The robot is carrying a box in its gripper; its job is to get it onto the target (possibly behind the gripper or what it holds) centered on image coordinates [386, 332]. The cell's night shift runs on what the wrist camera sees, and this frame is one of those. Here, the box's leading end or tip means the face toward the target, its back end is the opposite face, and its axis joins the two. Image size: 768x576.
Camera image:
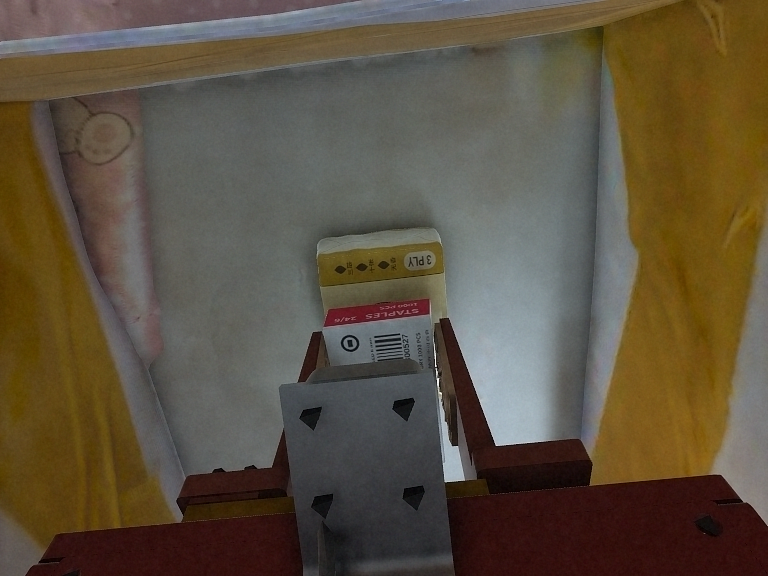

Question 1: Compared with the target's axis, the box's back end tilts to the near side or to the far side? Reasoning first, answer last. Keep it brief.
If it were straight, the box would be seen about 33° from end-on
It's seen about 37° from end-on
Its back end leans 37 - 33 = 4° to the far side, so its leading end points to the near side
Final answer: far side
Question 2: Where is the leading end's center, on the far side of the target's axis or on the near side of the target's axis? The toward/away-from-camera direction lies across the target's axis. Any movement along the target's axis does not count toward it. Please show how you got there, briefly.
Leading end at (388, 377), target at (386, 332)
Gap along the axis ≈ 18.8 mm
Pushed straight on, it lands at (387, 353)
Its miss has a component of 21.4 px to the far side
Scale that way ≈ 2.02 px/mm
Offset = 21.4 / 2.02 = 10.6 mm
Final answer: far side
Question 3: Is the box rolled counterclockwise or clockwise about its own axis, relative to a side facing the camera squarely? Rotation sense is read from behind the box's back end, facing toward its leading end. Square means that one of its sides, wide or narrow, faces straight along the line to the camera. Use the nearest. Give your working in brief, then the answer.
Across its leading end, its midline runs from (341, 382) to (435, 373)
Square to the camera, that would run from (341, 378) to (435, 376)
So it's rolled about 5° counterclockwise
Final answer: counterclockwise
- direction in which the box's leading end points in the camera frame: [-0.01, -0.44, 0.90]
